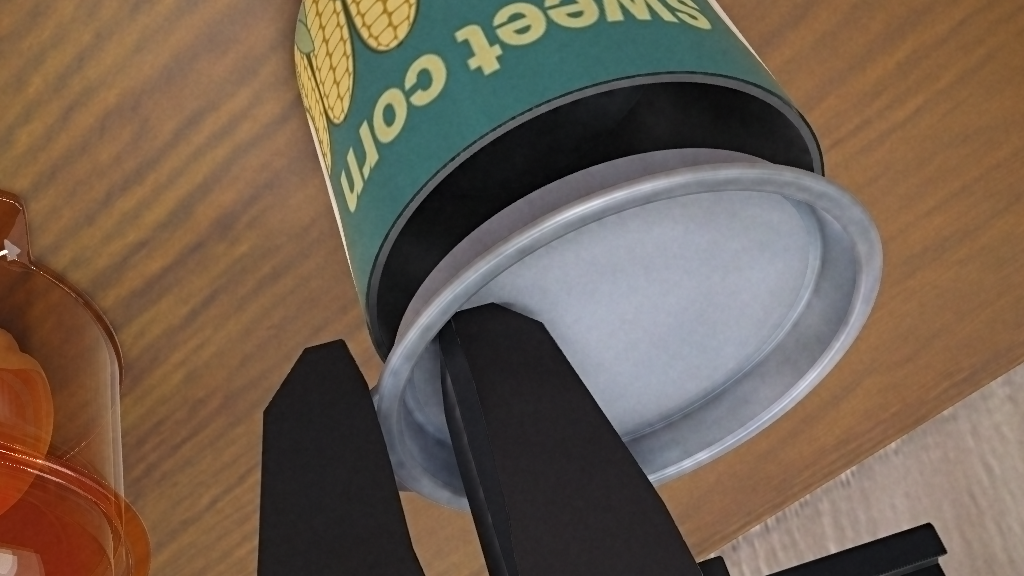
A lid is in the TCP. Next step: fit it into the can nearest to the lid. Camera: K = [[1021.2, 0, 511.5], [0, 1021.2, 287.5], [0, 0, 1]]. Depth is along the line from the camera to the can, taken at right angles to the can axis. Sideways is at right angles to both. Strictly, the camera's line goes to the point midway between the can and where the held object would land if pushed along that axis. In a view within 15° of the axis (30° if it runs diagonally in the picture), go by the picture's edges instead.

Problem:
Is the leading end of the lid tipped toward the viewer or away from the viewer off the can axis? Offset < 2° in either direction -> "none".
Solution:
none
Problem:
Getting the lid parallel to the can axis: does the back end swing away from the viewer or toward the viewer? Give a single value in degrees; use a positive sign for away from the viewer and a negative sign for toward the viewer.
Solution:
-1
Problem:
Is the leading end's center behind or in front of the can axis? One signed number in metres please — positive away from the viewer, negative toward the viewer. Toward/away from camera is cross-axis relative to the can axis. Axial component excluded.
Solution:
0.000
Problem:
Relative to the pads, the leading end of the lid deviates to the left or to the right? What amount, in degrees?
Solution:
0°
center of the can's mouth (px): (601, 267)
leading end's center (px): (612, 321)
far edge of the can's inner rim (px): (653, 374)
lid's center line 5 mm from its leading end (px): (626, 350)
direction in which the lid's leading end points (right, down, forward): [-0.30, -0.73, 0.61]
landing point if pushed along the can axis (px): (589, 274)
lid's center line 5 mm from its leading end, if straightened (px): (626, 350)
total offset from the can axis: 0.002 m
